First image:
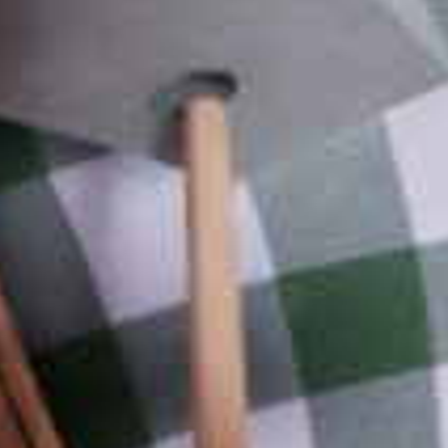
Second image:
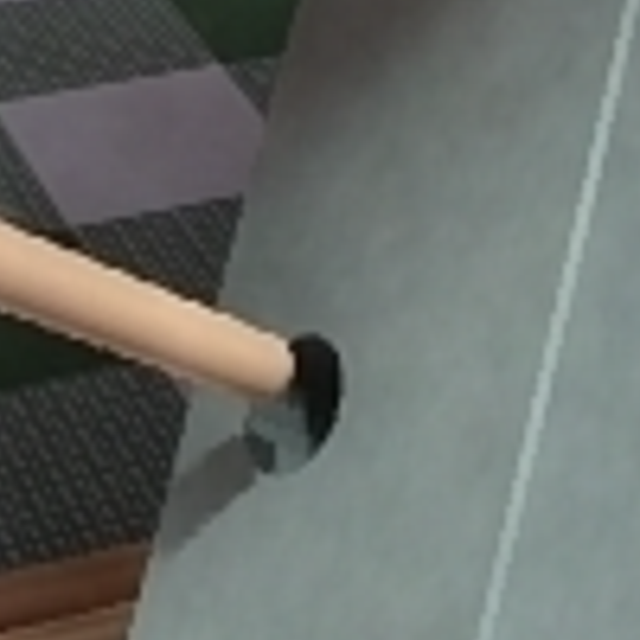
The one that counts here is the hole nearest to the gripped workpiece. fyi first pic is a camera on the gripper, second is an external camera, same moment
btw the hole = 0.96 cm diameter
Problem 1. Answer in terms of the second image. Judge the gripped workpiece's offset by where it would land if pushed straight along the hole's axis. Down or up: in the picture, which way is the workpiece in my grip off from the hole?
up

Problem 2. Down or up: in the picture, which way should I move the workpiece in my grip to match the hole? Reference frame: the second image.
down

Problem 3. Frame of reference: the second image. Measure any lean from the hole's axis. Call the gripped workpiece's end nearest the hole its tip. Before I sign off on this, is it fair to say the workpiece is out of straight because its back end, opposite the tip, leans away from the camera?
Yes

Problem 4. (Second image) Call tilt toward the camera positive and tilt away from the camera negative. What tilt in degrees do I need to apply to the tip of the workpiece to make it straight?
-15°

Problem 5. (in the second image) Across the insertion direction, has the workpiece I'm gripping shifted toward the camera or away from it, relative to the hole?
It has shifted toward the camera.

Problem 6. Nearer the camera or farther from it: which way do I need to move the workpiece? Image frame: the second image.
Farther from it.
